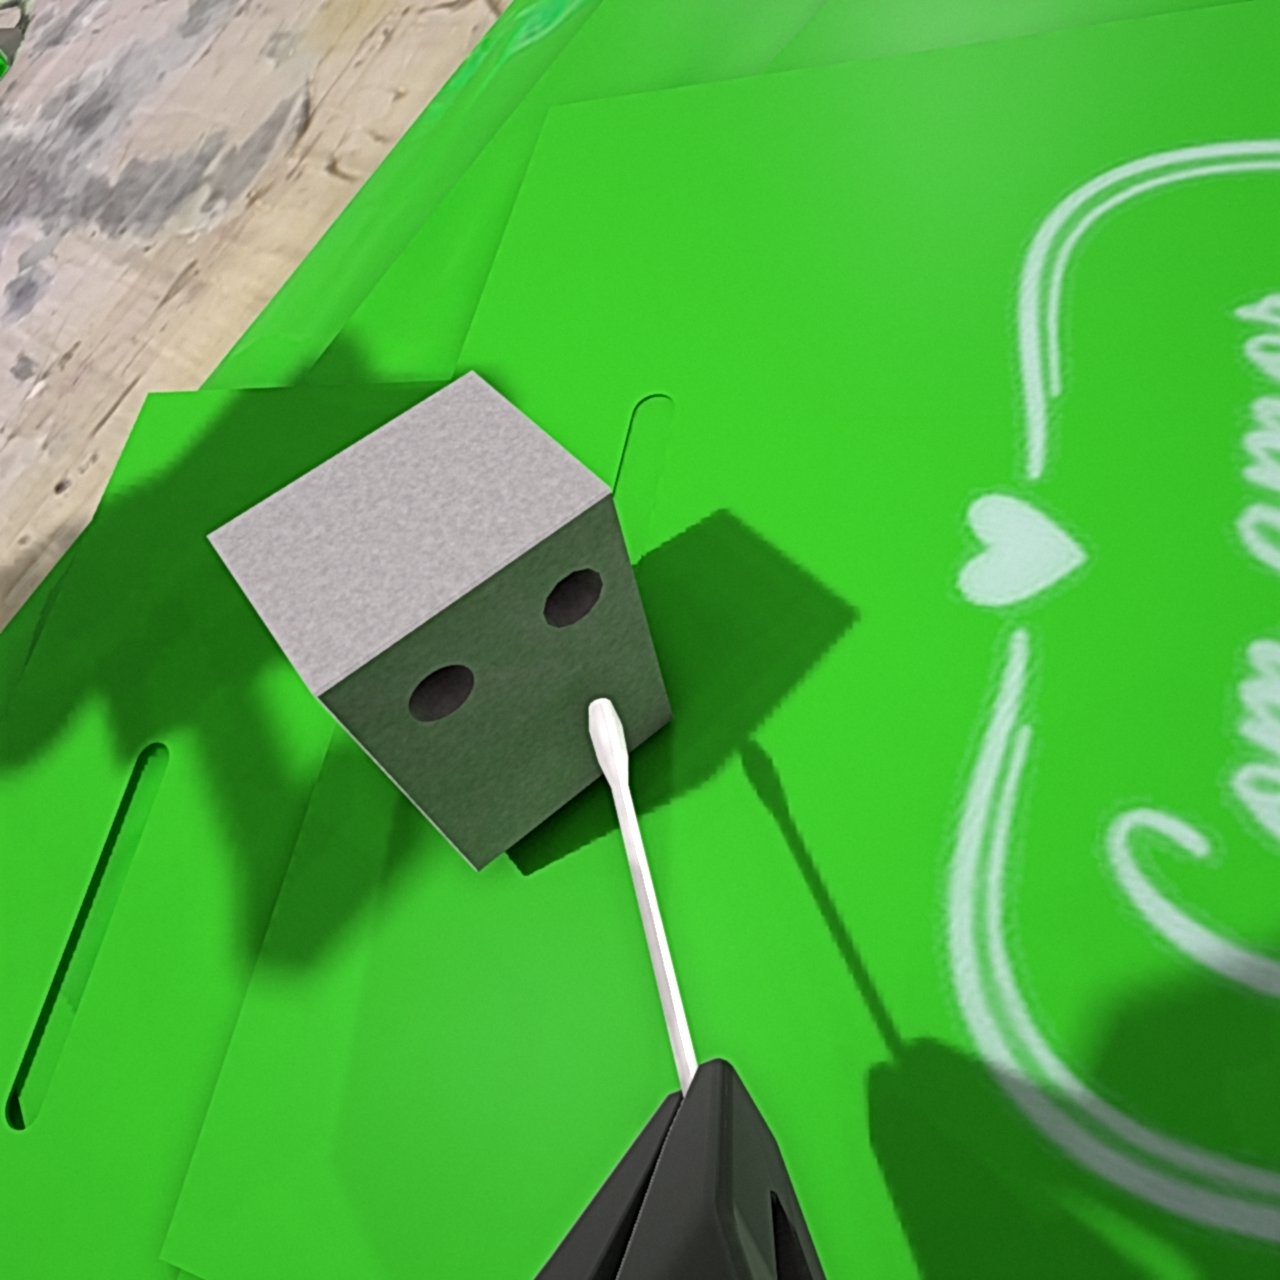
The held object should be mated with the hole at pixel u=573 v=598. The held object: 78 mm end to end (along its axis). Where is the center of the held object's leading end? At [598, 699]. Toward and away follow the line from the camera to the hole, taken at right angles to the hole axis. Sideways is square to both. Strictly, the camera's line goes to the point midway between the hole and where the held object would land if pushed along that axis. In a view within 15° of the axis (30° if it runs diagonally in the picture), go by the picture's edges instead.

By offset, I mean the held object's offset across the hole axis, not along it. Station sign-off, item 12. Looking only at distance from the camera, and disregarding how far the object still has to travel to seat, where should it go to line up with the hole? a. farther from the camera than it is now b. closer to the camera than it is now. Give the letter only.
b
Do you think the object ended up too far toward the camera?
No
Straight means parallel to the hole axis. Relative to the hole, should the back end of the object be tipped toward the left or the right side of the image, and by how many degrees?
Toward the right side, 23 degrees
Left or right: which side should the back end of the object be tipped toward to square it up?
Right
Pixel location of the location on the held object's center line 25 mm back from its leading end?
[633, 844]
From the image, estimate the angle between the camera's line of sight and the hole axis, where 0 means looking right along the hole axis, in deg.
54
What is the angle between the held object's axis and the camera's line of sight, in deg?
55
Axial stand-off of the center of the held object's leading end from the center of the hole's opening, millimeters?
6.2 mm
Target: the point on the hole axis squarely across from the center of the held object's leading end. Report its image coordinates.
[598, 623]
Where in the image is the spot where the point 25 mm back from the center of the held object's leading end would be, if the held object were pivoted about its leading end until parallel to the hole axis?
[704, 812]
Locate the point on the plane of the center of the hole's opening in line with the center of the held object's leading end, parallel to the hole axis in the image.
[575, 674]
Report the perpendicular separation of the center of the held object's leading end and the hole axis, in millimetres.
16.8
